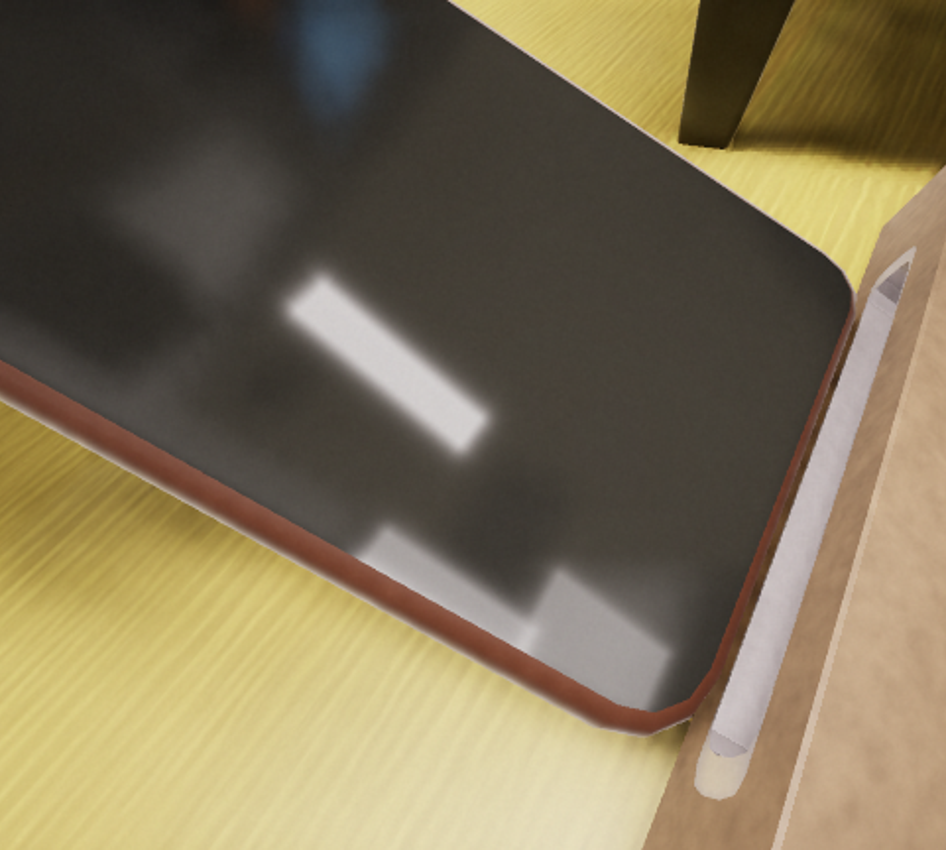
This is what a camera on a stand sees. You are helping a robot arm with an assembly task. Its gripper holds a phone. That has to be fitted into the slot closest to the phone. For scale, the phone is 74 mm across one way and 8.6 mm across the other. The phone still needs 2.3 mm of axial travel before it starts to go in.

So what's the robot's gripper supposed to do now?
Tilt the phone's tail end 2.8 degrees towards the camera, pivoting on its leading end. Move the phone 5 mm up in the image and 1 mm towards the camera. Then push it straight in.

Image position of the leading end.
(791, 473)

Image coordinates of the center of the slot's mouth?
(828, 454)

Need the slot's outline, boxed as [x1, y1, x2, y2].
[702, 256, 912, 759]

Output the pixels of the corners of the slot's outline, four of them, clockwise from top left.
(872, 290), (912, 256), (747, 759), (702, 753)
